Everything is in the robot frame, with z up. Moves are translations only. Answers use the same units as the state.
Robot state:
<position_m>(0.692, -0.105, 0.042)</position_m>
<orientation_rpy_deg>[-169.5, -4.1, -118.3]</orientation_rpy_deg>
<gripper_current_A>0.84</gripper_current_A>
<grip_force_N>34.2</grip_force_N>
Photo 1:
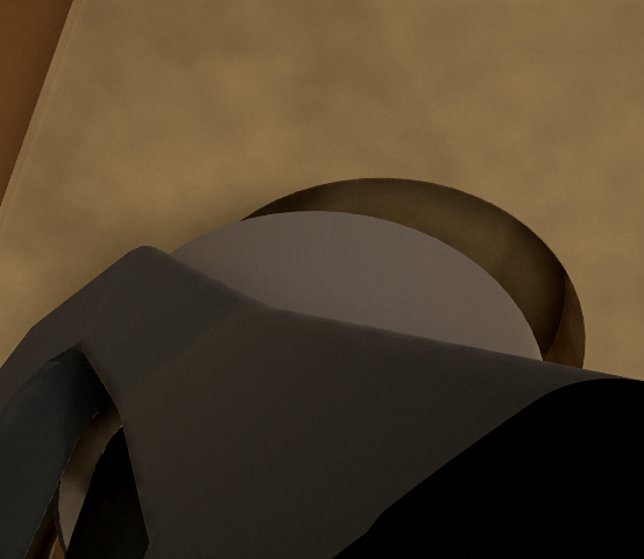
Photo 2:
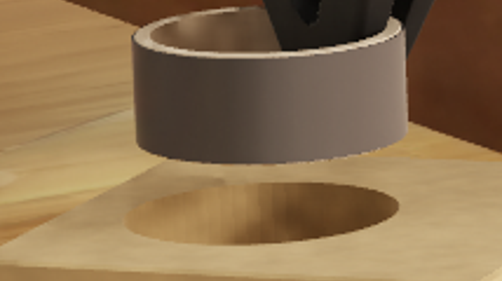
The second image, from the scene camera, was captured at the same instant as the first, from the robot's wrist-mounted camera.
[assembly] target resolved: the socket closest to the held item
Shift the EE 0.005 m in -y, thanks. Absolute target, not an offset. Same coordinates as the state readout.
(0.692, -0.110, 0.042)

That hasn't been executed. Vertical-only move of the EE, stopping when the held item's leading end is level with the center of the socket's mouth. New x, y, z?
(0.692, -0.105, 0.031)

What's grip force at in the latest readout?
34.2 N
